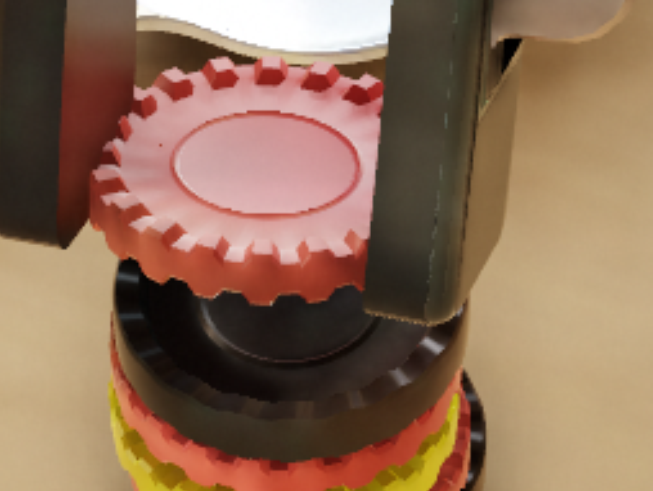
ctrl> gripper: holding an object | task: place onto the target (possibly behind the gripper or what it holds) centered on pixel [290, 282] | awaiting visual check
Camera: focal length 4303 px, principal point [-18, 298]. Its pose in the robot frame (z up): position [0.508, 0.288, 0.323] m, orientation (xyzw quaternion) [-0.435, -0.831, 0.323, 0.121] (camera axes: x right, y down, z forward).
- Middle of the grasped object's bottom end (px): [265, 201]
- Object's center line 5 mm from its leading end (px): [266, 154]
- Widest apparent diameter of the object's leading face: 363 px
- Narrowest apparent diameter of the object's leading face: 204 px
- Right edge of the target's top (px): [471, 274]
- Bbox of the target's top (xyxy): [112, 148, 468, 422]
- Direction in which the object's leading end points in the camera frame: [0.01, 0.81, 0.58]
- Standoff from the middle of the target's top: 8.6 mm
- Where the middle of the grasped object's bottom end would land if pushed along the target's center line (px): [268, 265]
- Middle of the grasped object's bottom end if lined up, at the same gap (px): [287, 218]

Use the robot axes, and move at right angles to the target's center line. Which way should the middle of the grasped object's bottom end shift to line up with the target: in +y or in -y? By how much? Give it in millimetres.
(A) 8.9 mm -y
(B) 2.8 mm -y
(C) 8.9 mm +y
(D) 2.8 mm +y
D

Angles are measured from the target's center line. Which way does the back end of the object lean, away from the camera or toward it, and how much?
Away from the camera, 14 degrees.

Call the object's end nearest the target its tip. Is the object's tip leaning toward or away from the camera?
It's leaning toward the camera.

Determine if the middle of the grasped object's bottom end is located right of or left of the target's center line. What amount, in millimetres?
1.9 mm left

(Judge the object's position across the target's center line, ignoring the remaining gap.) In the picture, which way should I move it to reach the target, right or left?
right

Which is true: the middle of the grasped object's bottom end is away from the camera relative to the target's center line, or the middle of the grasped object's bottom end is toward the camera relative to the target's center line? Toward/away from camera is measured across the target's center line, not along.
Away

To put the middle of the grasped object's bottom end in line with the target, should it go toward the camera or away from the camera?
Toward

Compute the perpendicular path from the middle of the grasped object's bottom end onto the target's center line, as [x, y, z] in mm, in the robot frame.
[0.6, 2.8, 0.0]

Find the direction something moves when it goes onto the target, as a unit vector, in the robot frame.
[0.00, 0.00, -1.00]

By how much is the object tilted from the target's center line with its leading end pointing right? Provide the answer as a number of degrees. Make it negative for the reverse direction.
-4

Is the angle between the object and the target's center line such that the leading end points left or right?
Left

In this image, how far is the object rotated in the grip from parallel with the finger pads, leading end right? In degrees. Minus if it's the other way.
0
